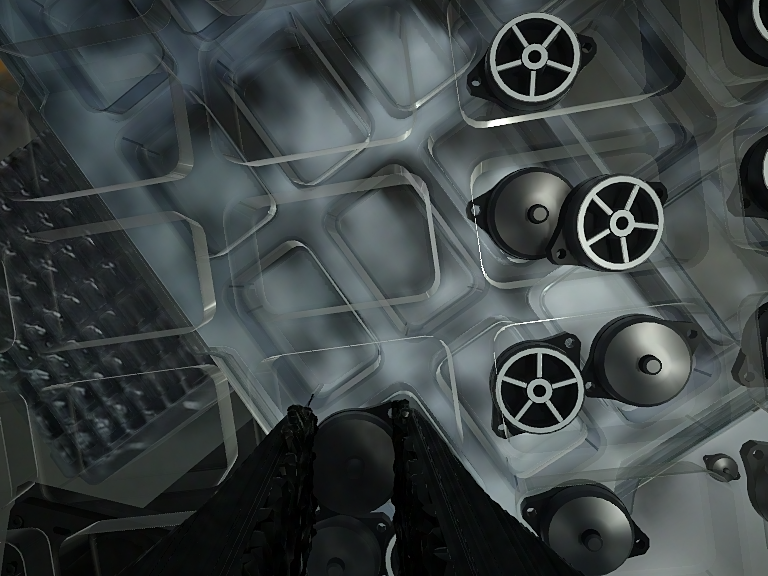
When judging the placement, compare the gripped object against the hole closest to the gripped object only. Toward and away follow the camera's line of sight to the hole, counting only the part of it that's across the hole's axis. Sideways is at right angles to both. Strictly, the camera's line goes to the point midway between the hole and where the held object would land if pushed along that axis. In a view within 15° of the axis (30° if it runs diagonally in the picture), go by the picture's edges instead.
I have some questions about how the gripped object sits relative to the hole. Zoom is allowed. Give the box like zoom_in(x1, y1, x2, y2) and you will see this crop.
zoom_in(130, 126, 580, 576)
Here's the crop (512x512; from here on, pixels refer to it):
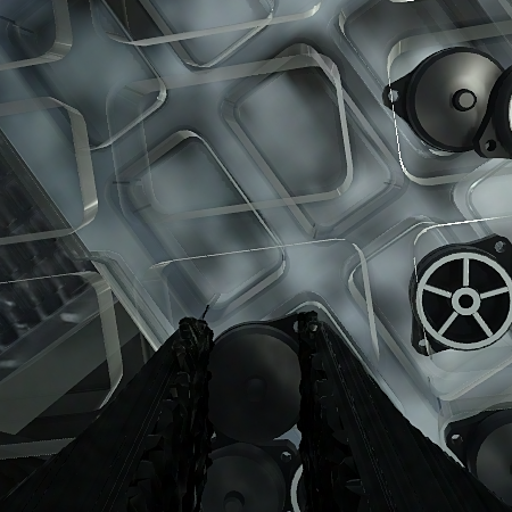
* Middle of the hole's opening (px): [256, 323]
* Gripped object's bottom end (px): [255, 377]
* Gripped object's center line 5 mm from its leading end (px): [255, 384]
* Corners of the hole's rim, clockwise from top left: [133, 265], [363, 235], [384, 384], [154, 408]
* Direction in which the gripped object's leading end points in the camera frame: [-0.06, 0.09, 0.99]
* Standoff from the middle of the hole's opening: 4.9 mm

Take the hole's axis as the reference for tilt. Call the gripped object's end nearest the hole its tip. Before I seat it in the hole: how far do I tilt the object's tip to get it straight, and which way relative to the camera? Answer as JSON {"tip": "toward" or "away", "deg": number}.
{"tip": "toward", "deg": 10.5}

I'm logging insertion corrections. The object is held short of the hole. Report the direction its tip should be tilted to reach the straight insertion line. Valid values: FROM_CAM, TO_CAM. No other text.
TO_CAM

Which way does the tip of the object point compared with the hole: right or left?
Left

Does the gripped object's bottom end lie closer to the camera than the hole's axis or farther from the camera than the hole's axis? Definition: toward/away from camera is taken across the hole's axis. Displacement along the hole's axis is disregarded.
Farther

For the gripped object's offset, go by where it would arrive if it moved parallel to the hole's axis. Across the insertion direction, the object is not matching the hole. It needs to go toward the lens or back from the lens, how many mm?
Toward the lens, 7.0 mm.
